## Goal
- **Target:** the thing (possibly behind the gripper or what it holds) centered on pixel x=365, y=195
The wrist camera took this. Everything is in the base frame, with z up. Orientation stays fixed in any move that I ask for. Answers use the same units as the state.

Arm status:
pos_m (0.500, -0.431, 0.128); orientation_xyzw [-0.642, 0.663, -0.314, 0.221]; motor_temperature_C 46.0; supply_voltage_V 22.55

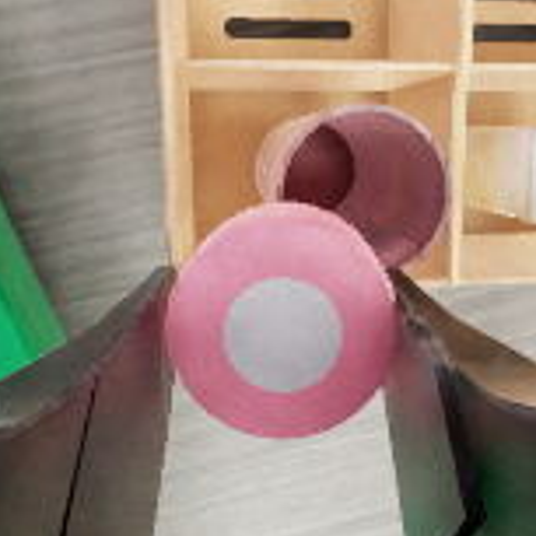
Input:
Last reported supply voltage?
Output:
22.55 V
